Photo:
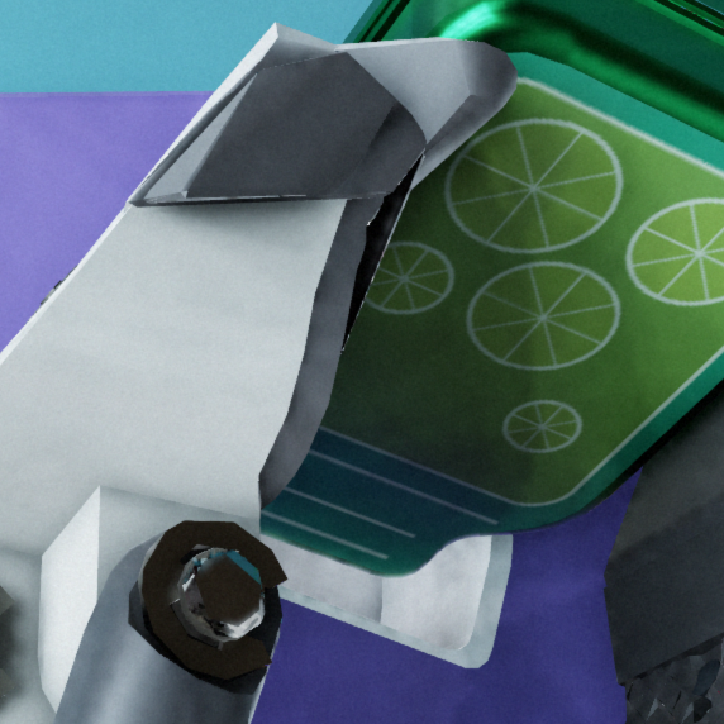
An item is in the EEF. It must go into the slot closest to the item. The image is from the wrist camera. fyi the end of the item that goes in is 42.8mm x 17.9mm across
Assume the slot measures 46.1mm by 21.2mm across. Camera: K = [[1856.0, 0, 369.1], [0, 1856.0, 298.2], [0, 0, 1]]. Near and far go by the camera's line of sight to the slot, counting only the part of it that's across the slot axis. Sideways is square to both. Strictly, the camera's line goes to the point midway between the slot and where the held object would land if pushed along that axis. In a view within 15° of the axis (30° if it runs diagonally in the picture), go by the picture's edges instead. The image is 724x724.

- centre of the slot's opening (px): [289, 484]
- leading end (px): [298, 489]
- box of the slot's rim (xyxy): [46, 305, 500, 660]
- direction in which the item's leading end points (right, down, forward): [-0.50, 0.60, 0.62]
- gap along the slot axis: 1 mm
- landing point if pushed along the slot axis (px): [295, 491]

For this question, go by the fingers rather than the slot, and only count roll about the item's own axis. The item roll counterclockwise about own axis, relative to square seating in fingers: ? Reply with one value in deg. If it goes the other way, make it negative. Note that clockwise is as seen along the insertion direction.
+1

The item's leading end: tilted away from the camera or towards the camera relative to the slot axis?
towards

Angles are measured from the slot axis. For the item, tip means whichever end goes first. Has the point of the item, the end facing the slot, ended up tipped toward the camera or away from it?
Toward the camera

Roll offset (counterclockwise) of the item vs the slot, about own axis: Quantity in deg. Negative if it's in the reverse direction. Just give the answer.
+2

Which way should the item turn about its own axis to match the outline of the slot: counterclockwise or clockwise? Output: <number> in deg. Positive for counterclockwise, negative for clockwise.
-2

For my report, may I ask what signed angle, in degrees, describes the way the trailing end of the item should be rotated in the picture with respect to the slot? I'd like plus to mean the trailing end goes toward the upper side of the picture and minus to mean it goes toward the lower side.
-7°

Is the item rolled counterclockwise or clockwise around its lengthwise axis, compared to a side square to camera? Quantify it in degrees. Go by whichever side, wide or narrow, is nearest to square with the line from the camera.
counterclockwise, 29°
